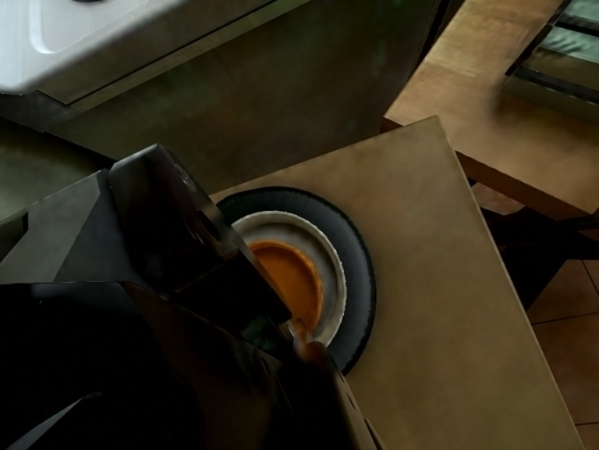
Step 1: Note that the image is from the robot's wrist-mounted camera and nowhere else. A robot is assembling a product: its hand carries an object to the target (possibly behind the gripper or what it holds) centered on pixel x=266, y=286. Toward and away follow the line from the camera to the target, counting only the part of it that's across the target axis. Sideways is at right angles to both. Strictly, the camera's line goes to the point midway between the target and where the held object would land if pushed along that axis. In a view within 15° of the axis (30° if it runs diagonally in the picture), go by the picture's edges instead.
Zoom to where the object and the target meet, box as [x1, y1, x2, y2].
[110, 110, 430, 430]
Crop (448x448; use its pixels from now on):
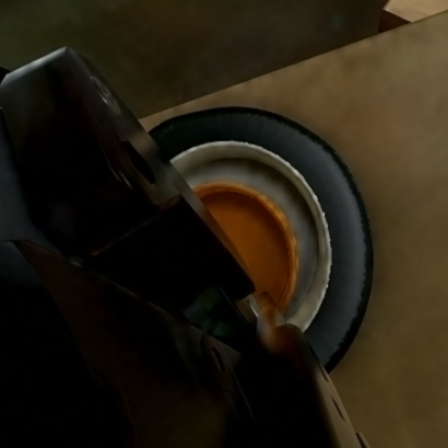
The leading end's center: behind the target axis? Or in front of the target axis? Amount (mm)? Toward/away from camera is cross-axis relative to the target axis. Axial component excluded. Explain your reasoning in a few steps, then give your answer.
Leading end at [229, 255], target at [219, 247]
Gap along the axis ≈ 4.6 mm
Pushed straight in, it lands at [232, 253]
Its miss has a component of 9.4 px toward the viewer
Scale that way ≈ 2.2 px/mm
Offset = 9.4 / 2.2 = 4.3 mm
Final answer: 4.3 mm in front
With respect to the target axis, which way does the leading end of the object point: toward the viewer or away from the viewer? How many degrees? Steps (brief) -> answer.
Leading end at [229, 255]
10 mm back along its center line: [219, 260]
If it were straight, that would be at [220, 260]
The difference has a component of 0.6 px away from the viewer
At about 2.48 px/mm, that's 0.6 / 2.48 = 0.2 mm
Its tail end leans asin(0.2 / 10) = 1° that way, so its leading end points toward the viewer
Final answer: 1 degree toward
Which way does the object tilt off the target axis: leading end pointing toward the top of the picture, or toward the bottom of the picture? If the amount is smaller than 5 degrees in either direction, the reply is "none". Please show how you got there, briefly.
Leading end at [229, 255]
10 mm back along its center line: [219, 260]
If it were straight, that would be at [220, 260]
The difference has a component of 0.0 px toward the bottom of the picture
At about 2.7 px/mm, that's 0.0 / 2.7 = 0.0 mm
Its tail end leans asin(0.0 / 10) = 0° that way
Final answer: none
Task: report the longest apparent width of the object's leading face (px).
145
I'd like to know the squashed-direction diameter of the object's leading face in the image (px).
131
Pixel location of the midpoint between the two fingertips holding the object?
[254, 322]
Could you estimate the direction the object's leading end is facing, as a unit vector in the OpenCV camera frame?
[0.24, 0.12, 0.96]
